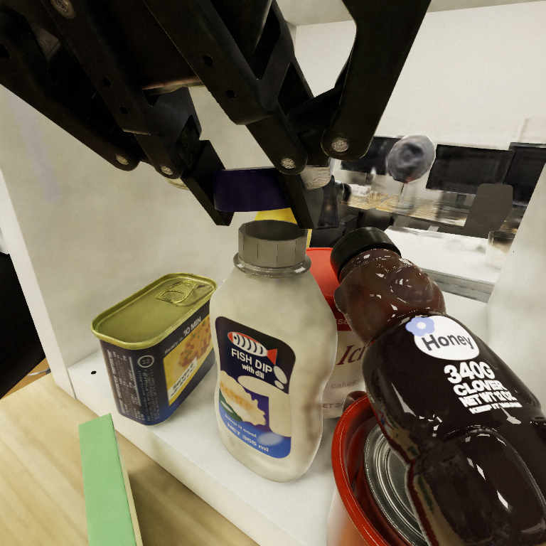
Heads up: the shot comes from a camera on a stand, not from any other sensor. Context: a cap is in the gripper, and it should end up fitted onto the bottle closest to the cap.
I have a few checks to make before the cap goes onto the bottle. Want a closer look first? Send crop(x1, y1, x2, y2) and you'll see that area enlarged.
crop(110, 100, 320, 310)
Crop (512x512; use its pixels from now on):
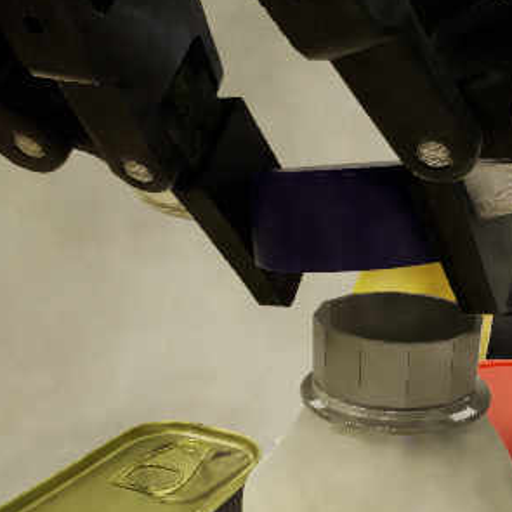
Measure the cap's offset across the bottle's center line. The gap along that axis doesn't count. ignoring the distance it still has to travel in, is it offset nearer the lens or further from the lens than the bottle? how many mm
nearer the lens, 5.3 mm
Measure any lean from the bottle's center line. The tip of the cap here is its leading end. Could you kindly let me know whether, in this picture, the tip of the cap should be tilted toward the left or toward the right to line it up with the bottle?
The tip should be tilted toward the left.
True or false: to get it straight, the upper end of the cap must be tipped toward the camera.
True
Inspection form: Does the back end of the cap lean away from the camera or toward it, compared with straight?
The back end leans 6° away from the camera.
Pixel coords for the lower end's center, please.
(363, 257)
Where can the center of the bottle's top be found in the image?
(399, 315)
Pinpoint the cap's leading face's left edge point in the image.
(256, 263)
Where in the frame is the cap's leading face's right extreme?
(470, 252)
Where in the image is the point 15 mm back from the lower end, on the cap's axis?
(358, 175)
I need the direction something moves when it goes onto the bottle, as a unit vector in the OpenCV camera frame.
[-0.05, 0.90, 0.44]
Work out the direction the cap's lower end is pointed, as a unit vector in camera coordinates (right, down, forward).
[0.05, 0.94, 0.34]
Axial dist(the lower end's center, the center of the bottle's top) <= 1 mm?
no
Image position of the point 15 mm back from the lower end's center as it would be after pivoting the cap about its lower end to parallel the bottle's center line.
(366, 176)
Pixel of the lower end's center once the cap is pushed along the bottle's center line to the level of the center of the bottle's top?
(361, 321)
